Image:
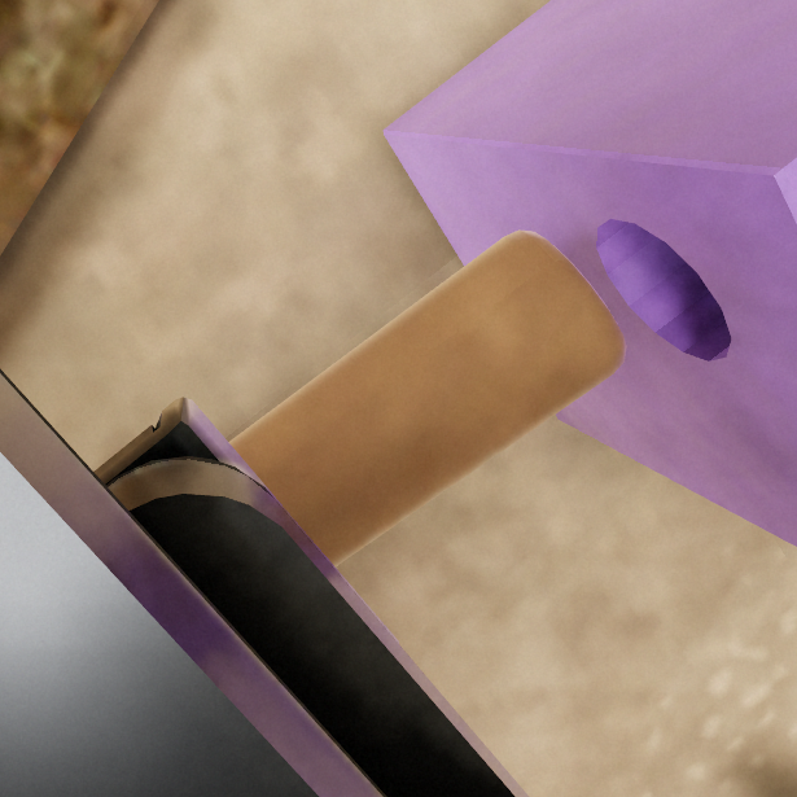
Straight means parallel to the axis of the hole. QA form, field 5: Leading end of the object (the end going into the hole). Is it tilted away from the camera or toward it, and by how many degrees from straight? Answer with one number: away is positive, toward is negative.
-11°
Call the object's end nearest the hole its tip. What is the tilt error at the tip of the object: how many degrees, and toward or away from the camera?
11° toward the camera
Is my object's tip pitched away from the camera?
No.
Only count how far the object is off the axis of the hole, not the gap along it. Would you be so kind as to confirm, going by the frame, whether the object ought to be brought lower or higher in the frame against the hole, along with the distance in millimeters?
Lower, 5.4 mm
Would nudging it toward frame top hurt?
Yes
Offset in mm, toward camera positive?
6.4 mm
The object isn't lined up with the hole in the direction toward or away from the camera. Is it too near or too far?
Too near
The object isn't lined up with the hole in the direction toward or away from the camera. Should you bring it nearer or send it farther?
Farther
